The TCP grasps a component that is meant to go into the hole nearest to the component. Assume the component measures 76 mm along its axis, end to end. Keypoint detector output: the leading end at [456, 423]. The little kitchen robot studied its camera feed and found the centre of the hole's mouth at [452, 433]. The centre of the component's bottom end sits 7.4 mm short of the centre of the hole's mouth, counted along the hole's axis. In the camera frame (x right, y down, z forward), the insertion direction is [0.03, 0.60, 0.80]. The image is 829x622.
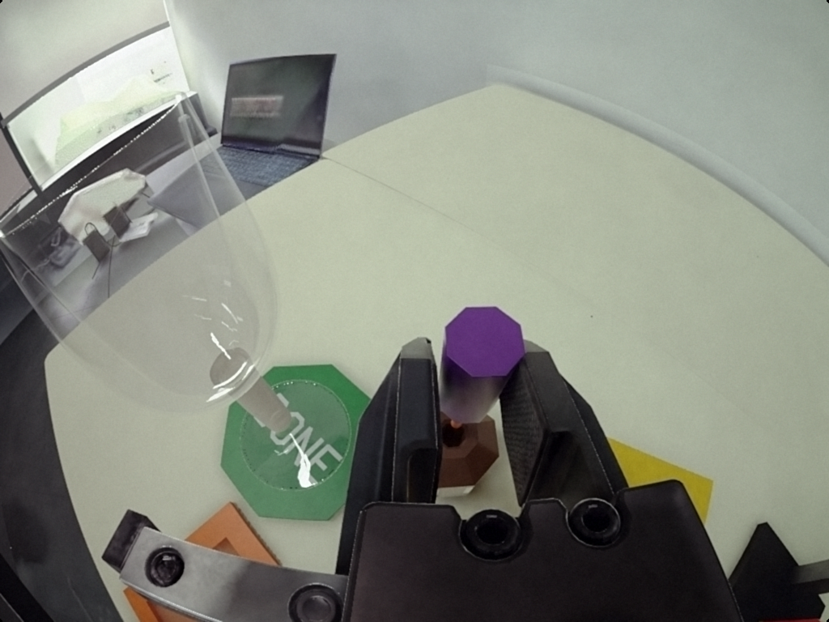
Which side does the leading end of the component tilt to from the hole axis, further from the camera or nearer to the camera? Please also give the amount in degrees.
further, 4.4°
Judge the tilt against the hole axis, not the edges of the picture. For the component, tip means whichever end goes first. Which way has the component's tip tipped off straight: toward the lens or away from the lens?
Away from the lens, by 4.4°.
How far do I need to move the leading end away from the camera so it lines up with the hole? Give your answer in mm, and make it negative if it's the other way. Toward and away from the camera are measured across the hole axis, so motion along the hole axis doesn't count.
-2.3
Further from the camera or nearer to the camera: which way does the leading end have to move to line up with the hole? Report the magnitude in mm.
nearer, 2.3 mm
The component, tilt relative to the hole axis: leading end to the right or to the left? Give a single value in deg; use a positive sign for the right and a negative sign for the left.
-1.7
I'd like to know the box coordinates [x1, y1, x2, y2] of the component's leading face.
[451, 419, 461, 428]
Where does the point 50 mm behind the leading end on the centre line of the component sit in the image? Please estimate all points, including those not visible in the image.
[471, 381]
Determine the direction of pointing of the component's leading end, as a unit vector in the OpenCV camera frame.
[0.02, 0.54, 0.84]
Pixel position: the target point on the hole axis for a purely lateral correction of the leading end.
[453, 428]
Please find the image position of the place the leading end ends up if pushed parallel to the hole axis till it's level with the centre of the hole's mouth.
[454, 429]
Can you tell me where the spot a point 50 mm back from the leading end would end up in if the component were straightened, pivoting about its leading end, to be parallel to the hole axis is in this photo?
[469, 368]
